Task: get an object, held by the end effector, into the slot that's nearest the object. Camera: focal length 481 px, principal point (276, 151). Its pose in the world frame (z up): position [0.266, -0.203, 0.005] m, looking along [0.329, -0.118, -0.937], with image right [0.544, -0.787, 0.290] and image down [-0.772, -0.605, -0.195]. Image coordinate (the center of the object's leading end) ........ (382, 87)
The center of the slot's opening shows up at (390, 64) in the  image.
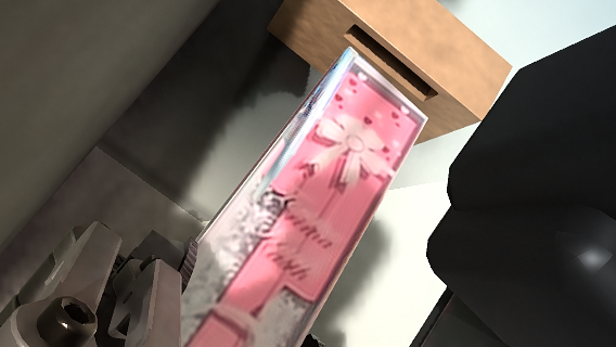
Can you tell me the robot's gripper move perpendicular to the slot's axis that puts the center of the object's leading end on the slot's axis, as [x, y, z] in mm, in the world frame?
[0.0, 3.5, 2.6]
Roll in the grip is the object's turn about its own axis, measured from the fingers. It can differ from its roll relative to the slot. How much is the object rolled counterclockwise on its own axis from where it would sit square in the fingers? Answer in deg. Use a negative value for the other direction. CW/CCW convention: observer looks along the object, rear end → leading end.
-2
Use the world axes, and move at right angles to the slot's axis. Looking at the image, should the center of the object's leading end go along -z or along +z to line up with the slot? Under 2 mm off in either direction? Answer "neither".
+z
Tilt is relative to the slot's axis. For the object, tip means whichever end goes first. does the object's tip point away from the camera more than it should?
yes
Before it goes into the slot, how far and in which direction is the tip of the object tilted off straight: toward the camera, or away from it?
11° away from the camera
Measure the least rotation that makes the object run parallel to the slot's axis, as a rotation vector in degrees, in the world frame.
[0, -10, 3]
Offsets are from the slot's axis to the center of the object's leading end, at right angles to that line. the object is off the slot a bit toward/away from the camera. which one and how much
away, 3.4 mm
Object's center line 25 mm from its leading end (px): (358, 123)
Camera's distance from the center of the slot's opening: 23.0 cm
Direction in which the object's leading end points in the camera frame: [0.53, -0.69, 0.49]
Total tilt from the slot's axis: 11°
